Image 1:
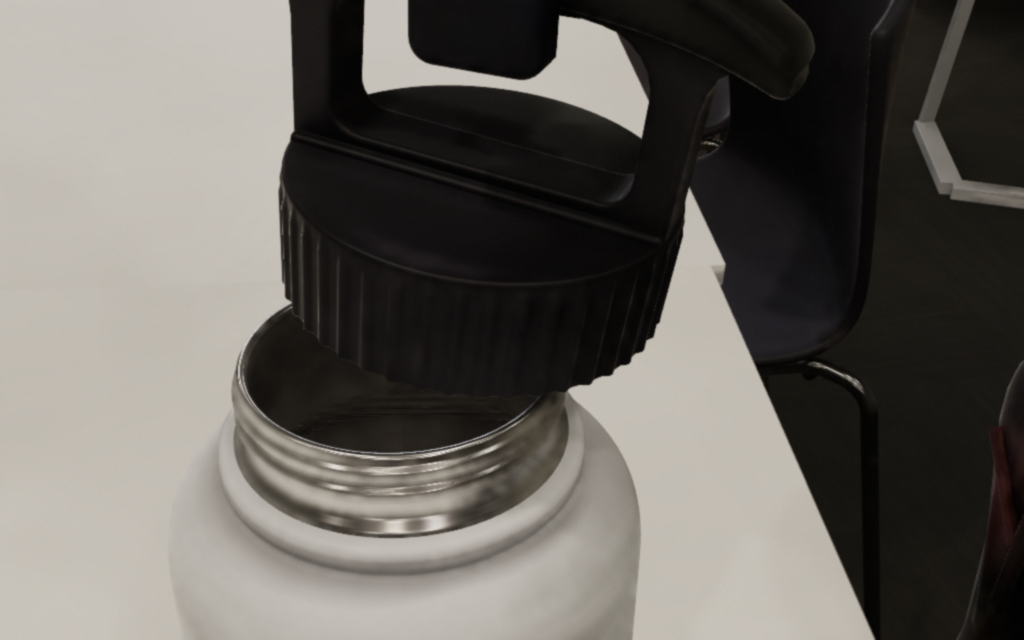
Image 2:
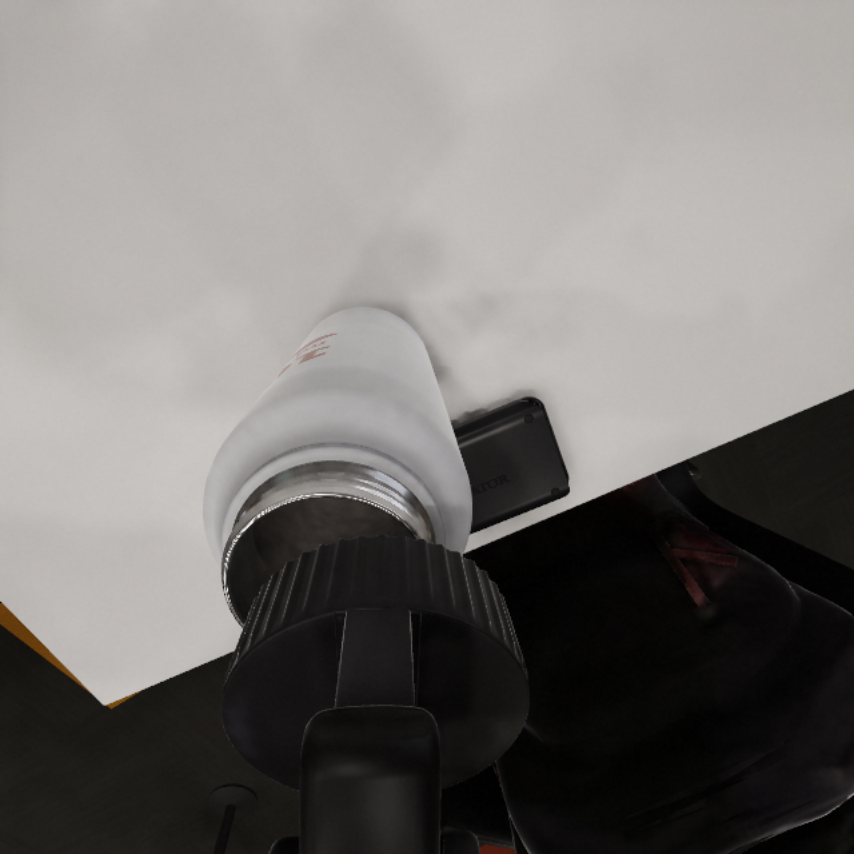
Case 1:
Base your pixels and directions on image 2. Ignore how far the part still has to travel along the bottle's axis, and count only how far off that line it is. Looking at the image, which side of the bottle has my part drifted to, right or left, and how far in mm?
Right, 14.6 mm

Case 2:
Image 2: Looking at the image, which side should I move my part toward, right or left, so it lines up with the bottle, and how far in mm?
Left, 14.6 mm

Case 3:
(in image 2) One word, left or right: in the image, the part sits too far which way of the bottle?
right

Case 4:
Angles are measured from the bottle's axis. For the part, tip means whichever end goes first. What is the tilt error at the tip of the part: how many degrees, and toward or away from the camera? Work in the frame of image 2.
6° toward the camera

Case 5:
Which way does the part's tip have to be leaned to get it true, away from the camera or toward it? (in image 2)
Away

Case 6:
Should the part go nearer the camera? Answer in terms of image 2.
Yes
